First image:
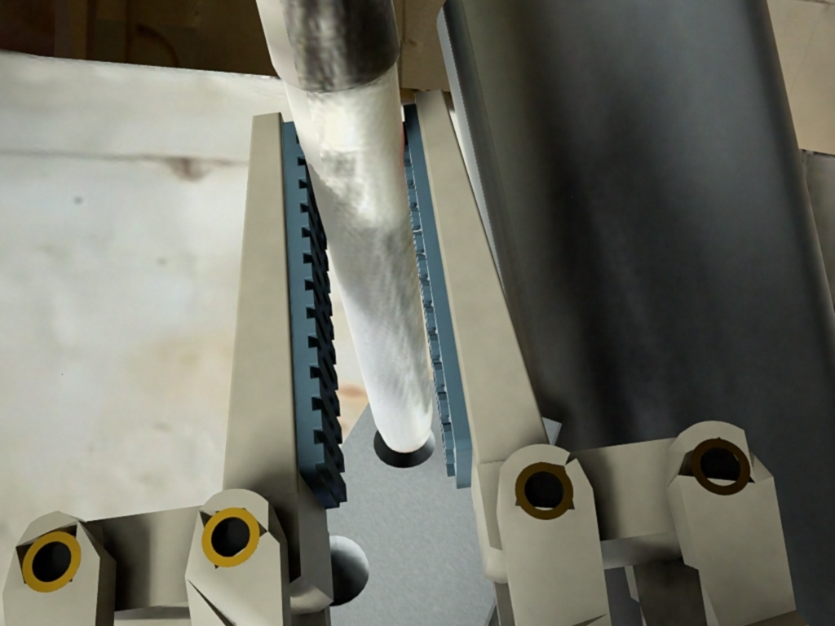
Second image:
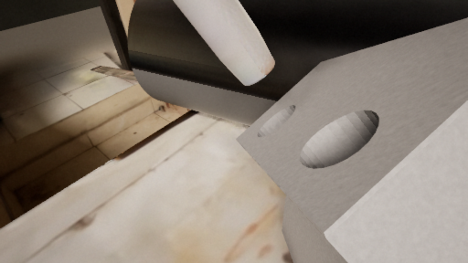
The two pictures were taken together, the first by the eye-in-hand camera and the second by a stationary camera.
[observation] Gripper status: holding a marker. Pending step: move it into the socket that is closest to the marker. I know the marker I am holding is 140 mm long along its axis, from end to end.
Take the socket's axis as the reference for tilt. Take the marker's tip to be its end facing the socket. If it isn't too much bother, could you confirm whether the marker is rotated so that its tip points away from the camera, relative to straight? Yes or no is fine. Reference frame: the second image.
Yes

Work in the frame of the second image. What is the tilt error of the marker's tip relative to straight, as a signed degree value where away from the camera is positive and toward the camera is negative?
+12°

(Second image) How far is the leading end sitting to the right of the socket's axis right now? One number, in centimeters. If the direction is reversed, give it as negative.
+0.6

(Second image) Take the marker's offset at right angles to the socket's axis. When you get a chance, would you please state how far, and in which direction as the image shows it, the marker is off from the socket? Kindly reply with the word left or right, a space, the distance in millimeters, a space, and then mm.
right 6 mm

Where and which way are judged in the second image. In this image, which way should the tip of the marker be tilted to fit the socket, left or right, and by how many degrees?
Right, 2 degrees

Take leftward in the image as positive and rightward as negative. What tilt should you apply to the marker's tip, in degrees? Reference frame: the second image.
-2°

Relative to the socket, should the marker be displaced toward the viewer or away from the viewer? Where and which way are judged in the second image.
Away from the viewer
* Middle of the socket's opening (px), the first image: x=403, y=440
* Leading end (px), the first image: x=406, y=430
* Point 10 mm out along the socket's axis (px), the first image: x=403, y=419
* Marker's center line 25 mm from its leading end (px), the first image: x=396, y=383
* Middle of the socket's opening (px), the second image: x=275, y=121
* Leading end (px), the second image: x=260, y=75
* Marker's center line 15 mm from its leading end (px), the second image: x=232, y=38
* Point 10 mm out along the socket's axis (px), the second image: x=258, y=101
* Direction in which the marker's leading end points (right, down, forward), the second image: [0.61, 0.69, 0.38]
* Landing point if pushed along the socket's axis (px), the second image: x=292, y=114
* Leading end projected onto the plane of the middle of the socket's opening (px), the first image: x=406, y=469
